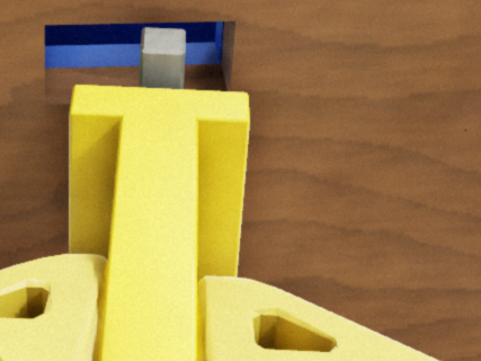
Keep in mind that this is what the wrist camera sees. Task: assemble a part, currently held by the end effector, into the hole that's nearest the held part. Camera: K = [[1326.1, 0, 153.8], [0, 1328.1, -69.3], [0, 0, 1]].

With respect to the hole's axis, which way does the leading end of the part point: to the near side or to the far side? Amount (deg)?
far side, 2°
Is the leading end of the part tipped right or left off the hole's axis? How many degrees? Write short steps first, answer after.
Leading end at (160, 97)
30 mm back along its center line: (149, 339)
If it were straight, that would be at (199, 341)
The difference has a component of 49.3 px left
At about 13.47 px/mm, that's 49.3 / 13.47 = 3.7 mm
Its tail end leans asin(3.7 / 30) = 7° that way, so its leading end points right
Final answer: right, 7°
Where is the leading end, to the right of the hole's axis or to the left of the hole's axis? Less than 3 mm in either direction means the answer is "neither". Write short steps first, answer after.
Leading end at (160, 97), hole at (139, 62)
Gap along the axis ≈ 3.6 mm
Pushed straight in, it lands at (157, 75)
Its miss has a component of 16.0 px right
Scale that way ≈ 10.43 px/mm
Offset = 16.0 / 10.43 = 1.5 mm
Final answer: neither
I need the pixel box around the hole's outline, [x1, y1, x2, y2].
[45, 22, 234, 102]
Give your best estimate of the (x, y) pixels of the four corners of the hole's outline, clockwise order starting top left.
(45, 26), (234, 22), (228, 97), (45, 102)
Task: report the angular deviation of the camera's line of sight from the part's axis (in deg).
36°
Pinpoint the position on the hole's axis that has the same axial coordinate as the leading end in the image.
(142, 85)
